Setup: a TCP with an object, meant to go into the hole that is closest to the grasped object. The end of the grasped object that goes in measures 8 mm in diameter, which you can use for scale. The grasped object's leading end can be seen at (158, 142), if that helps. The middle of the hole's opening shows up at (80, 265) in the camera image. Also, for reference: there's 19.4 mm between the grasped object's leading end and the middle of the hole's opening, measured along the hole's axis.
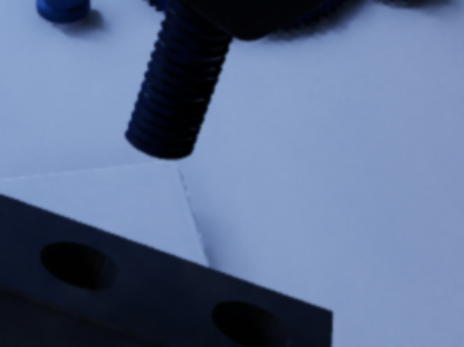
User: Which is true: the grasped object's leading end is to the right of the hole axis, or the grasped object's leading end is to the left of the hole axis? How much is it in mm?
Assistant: Right, 4 mm
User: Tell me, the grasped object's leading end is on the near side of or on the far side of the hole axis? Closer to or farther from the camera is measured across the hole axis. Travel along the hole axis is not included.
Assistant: Near side
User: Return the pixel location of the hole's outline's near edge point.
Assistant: (72, 285)
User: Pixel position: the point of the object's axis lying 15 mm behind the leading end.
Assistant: (198, 26)
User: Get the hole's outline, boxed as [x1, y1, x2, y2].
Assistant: [40, 241, 120, 289]
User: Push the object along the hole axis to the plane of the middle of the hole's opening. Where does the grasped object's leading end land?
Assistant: (110, 281)
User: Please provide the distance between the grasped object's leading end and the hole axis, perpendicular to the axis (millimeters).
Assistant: 4 mm
